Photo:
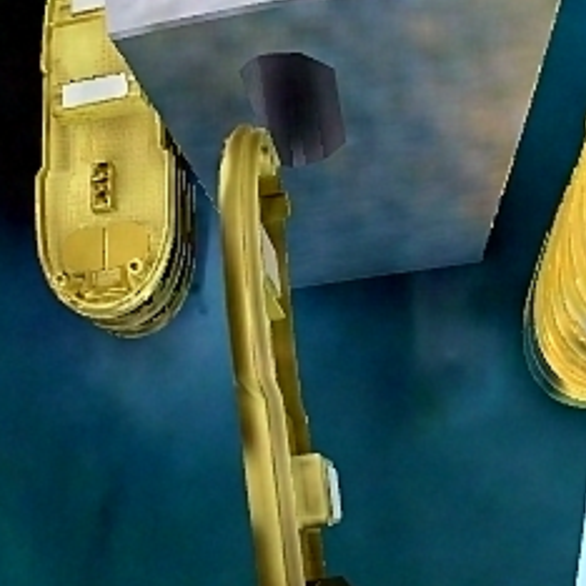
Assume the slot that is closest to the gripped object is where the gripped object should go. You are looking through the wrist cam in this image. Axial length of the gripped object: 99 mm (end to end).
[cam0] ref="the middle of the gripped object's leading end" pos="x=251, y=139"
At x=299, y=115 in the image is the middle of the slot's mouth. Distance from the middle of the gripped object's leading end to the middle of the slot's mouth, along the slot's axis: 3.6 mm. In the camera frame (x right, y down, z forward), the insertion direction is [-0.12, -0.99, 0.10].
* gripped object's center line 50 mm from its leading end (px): x=298, y=524
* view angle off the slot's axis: 65°
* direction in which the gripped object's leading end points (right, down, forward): [-0.11, -0.99, 0.09]
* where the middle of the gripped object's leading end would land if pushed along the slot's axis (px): x=248, y=115

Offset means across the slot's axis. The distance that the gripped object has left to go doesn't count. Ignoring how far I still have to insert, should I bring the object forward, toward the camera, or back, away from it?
I should bring it back.

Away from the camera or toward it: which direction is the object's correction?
Away from the camera.

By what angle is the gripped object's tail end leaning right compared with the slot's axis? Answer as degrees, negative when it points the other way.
0

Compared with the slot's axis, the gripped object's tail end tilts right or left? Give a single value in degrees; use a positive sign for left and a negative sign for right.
0
